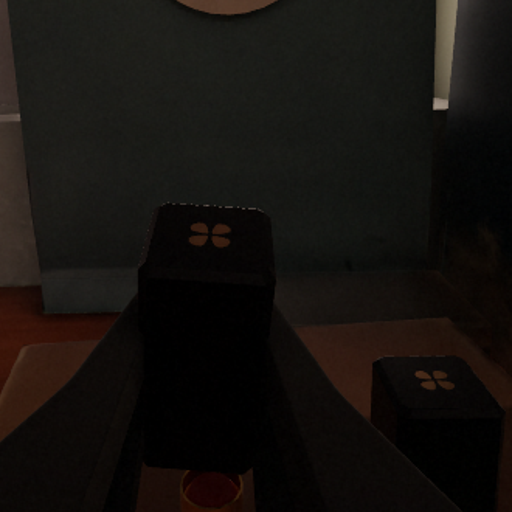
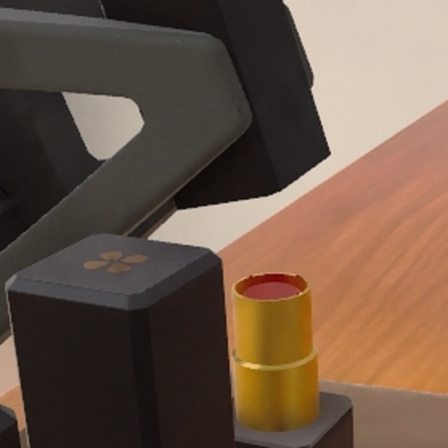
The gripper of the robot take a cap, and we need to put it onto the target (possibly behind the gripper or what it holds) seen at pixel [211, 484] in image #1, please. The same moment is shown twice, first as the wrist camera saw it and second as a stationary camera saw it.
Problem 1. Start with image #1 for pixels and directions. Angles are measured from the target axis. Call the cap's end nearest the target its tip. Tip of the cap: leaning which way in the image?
Left

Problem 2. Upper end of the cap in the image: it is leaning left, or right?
right

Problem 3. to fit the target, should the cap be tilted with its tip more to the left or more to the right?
right

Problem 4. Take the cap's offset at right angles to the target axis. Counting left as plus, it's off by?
2 mm

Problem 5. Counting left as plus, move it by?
-2 mm

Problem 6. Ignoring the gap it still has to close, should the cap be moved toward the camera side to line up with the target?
No

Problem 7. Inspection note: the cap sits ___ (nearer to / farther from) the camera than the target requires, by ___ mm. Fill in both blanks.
Nearer to, 3 mm

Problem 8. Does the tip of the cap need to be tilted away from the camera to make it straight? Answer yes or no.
no

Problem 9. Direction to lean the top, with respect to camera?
Away from the camera.

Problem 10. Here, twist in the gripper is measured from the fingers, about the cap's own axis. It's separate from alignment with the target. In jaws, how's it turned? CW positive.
+2°

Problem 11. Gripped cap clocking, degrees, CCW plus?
-2°

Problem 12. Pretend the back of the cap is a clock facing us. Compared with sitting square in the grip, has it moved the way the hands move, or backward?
It has moved the way the hands move, 2°.
